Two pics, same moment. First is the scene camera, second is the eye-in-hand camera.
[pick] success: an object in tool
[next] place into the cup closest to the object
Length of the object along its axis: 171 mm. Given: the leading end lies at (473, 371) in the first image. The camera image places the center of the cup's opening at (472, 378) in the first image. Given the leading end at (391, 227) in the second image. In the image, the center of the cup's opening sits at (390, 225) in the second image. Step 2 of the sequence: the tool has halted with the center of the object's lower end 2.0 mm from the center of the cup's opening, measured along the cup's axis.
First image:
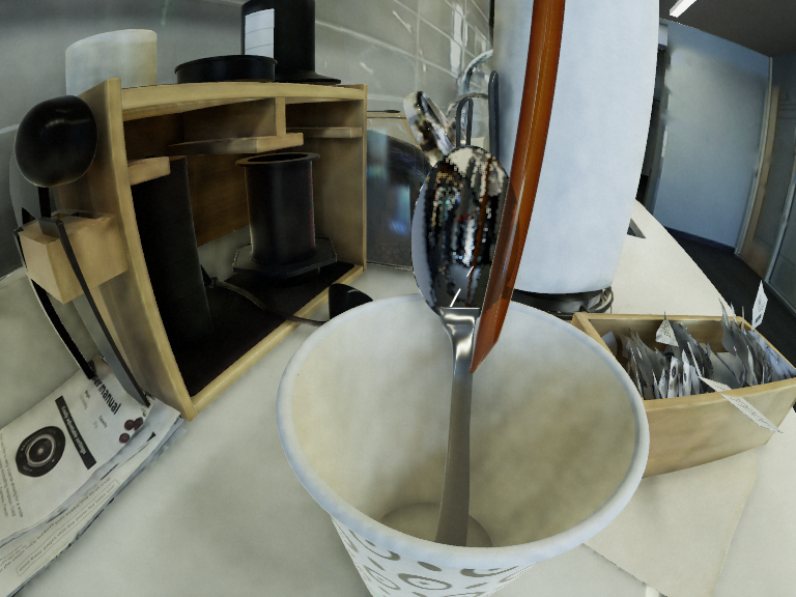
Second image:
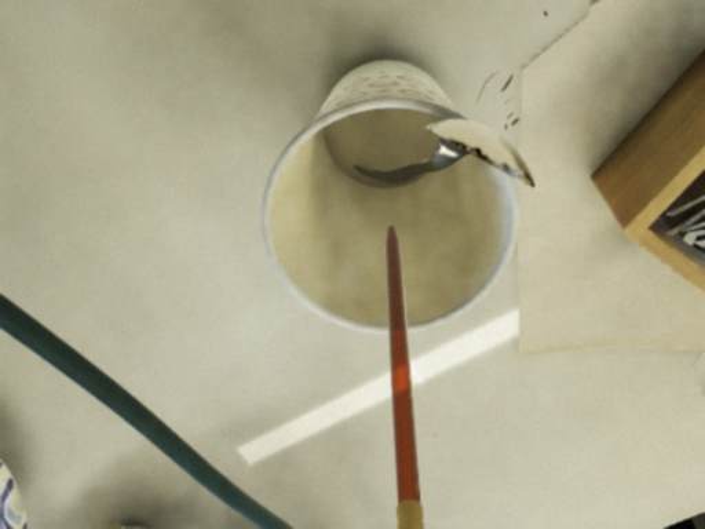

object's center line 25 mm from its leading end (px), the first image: (498, 274)
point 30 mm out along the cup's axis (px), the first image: (493, 257)
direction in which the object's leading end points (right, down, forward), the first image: [-0.08, 0.85, 0.51]
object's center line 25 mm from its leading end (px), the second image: (393, 265)
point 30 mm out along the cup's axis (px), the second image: (391, 266)
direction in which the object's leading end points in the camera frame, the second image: [0.01, -0.51, 0.86]
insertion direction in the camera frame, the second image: [0.03, -0.46, 0.89]
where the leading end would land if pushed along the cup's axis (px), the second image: (391, 225)
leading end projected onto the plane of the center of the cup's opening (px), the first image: (472, 377)
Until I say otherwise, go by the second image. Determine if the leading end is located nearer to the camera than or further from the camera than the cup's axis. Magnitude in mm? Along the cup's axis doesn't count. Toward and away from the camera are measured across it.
0 mm
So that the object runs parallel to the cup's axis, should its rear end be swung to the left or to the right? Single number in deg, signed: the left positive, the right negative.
1
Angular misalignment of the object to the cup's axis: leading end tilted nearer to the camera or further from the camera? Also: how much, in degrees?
4° nearer
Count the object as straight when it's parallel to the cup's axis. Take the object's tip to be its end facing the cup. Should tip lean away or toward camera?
away
